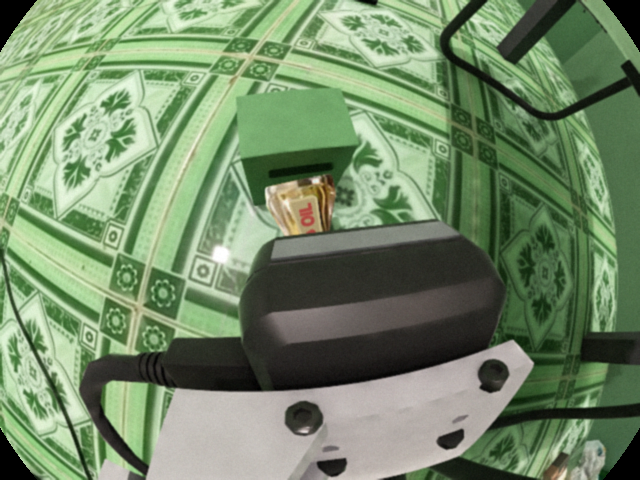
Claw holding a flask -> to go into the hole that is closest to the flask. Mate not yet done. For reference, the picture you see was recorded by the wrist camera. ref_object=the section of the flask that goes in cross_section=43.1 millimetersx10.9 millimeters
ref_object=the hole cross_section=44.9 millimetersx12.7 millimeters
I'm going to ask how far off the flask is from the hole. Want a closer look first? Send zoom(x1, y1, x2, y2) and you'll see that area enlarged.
zoom(220, 140, 380, 300)
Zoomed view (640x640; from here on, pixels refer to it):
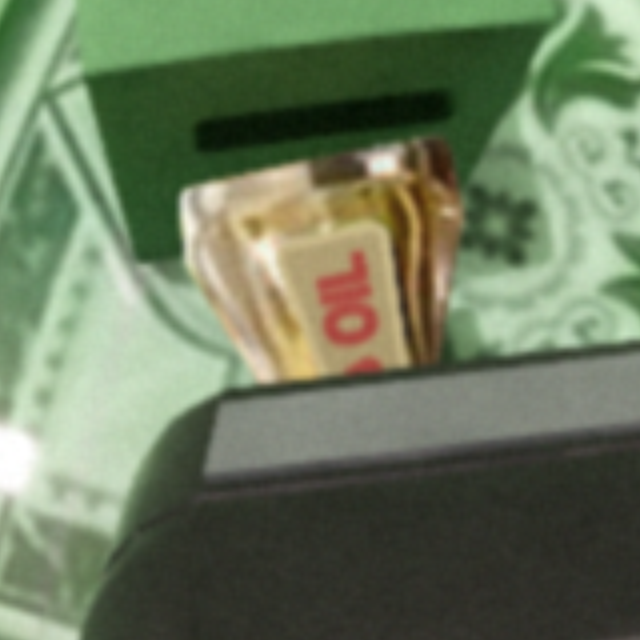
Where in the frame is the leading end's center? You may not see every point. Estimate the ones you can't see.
[313, 167]
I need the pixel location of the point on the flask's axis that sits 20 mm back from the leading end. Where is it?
[338, 289]
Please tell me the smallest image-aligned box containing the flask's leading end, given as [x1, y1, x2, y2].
[175, 129, 446, 205]
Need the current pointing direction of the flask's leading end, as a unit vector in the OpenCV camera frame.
[-0.21, -0.97, 0.09]
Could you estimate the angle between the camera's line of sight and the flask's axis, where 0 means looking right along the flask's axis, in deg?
71
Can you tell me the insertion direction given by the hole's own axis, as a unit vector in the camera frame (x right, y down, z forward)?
[-0.20, -0.97, 0.16]
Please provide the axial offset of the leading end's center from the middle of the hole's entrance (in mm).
10.4
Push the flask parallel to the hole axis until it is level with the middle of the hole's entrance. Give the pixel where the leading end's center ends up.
[302, 109]
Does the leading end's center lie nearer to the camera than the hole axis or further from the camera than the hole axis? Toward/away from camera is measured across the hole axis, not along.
Nearer
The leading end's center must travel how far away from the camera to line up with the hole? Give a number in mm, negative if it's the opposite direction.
5.9
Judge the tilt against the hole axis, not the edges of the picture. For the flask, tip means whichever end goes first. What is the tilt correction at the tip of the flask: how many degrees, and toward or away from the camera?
4° away from the camera
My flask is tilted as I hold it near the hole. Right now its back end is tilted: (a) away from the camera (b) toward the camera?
a
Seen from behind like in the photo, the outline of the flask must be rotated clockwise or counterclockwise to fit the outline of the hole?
clockwise
